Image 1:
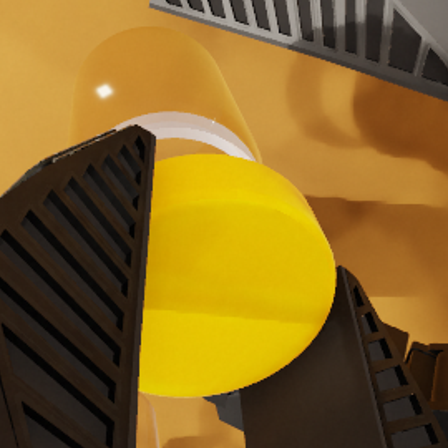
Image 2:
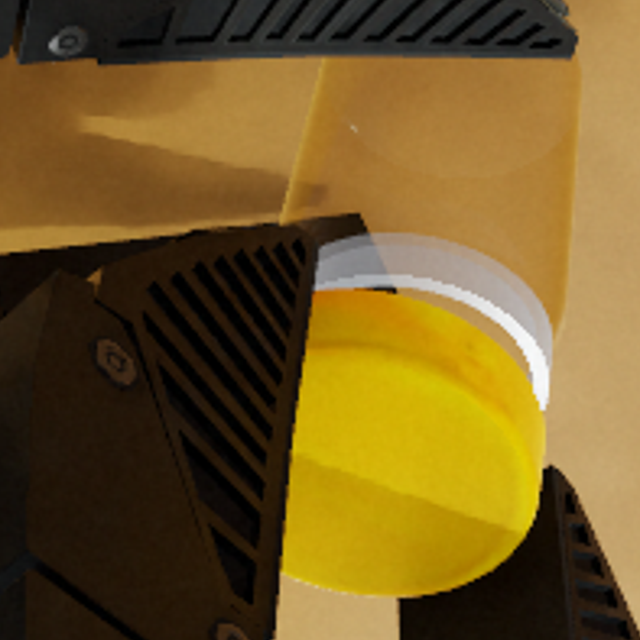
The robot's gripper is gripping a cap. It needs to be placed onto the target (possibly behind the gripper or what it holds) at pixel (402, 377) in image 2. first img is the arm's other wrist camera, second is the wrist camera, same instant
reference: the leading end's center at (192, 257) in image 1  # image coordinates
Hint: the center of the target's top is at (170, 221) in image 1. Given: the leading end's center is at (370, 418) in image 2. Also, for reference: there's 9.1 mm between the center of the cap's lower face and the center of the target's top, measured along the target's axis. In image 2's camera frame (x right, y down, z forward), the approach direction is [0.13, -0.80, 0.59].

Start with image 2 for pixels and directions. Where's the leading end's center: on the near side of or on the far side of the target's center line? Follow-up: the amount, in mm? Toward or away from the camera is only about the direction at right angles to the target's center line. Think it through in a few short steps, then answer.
Image 2: leading end at (370, 418), target at (402, 377)
Image 1: leading end at (192, 257), target at (170, 221)
Let g be the gap along the axis, d the offset away from image 2's camera, and s the offset to the right in image 2
s ≈ -3.1 mm
In image 2 it looks 5.8 mm out along the axis: 0.76 g + 0.64 d + 0.01 s = 5.8
In image 1 it looks 6.6 mm out along the axis: 0.52 g - 0.84 d - 0.14 s = 6.6
Solving: g = 9.1 mm, d = -1.7 mm
So: 1.7 mm to the near side
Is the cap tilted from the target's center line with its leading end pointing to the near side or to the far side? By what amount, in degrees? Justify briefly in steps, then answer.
Leading end at (370, 418)
10 mm back along its center line: (357, 475)
If it were straight, that would be at (359, 482)
The difference has a component of 5.6 px to the near side
At about 4.85 px/mm, that's 5.6 / 4.85 = 1.2 mm
Its back end leans asin(1.2 / 10) = 7° that way, so its leading end points to the far side
So: 7° to the far side
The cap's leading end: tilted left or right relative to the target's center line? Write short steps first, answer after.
Leading end at (370, 418)
10 mm back along its center line: (357, 475)
If it were straight, that would be at (359, 482)
The difference has a component of 3.2 px left
At about 8.27 px/mm, that's 3.2 / 8.27 = 0.4 mm
Its back end leans asin(0.4 / 10) = 2° that way, so its leading end points right
So: Right
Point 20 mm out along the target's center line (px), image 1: (182, 288)
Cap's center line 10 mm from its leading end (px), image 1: (202, 298)
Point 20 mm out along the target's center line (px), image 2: (381, 500)
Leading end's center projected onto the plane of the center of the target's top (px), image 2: (380, 364)
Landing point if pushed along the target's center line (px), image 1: (186, 229)
